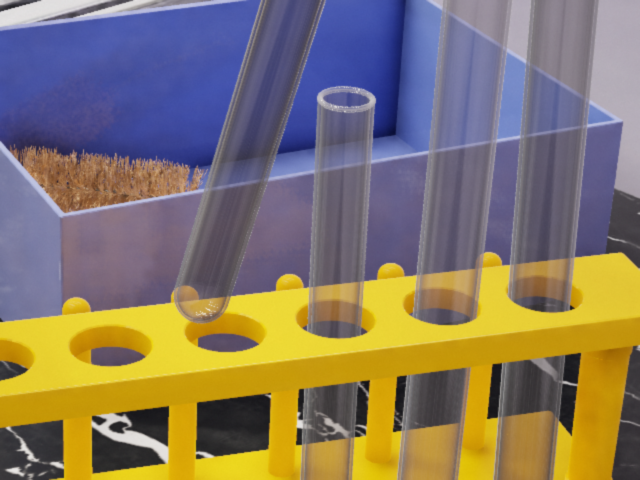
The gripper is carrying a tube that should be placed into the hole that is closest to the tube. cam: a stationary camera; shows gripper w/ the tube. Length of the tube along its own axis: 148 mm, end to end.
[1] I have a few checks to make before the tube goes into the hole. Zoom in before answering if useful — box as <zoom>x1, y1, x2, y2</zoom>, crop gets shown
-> <zoom>90, 140, 350, 400</zoom>
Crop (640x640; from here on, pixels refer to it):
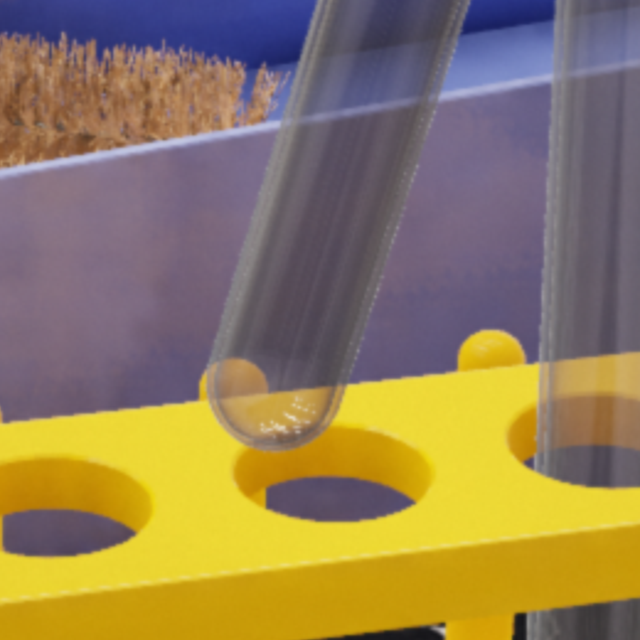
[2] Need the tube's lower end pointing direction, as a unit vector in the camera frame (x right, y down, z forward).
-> [-0.28, 0.82, 0.51]
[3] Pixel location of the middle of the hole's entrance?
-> x=333, y=471
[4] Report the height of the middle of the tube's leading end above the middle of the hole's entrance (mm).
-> 5.9
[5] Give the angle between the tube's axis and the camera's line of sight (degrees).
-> 56
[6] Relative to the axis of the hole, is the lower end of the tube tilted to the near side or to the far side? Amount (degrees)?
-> 6° to the far side
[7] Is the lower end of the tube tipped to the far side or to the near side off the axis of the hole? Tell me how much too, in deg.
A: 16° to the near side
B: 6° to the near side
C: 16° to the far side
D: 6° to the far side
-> D
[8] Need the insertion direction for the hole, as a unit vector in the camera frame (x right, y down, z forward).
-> [-0.05, 0.89, 0.45]
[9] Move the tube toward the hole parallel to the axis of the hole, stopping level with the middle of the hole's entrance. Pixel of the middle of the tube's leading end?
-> x=257, y=483
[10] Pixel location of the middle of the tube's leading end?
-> x=258, y=437
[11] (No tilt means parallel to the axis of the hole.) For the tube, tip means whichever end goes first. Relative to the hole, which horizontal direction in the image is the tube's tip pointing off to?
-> Left
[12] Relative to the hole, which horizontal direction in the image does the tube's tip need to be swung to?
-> Right
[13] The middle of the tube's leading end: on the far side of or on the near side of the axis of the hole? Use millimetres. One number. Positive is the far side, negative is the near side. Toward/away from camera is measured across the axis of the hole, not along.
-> -3.3
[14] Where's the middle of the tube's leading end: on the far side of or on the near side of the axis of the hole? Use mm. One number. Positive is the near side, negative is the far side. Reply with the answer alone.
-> 3.3
